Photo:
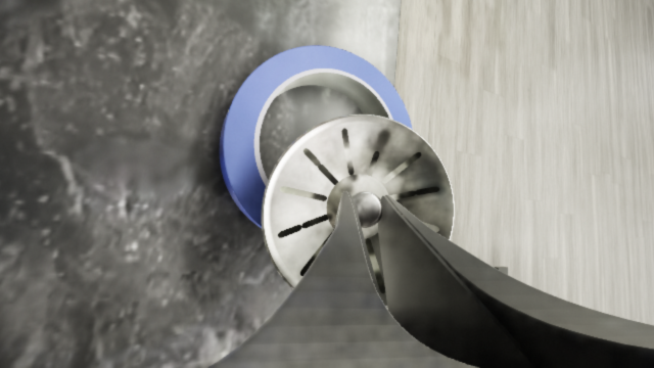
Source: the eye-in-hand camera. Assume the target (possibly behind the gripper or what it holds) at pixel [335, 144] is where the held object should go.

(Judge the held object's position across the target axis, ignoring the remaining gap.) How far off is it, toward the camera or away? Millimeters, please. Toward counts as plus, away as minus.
-3 mm
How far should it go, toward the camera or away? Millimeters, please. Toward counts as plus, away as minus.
+3 mm
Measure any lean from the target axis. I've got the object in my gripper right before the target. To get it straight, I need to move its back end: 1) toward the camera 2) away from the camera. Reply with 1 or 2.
2
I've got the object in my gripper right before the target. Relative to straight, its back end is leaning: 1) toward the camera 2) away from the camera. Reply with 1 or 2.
1
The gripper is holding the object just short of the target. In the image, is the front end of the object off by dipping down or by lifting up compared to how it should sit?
up
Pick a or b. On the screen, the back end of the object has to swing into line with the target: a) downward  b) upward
b
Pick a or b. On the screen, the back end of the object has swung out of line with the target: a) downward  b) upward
a
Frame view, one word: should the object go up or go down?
up
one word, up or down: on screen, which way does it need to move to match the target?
up
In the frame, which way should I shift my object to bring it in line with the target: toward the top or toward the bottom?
top
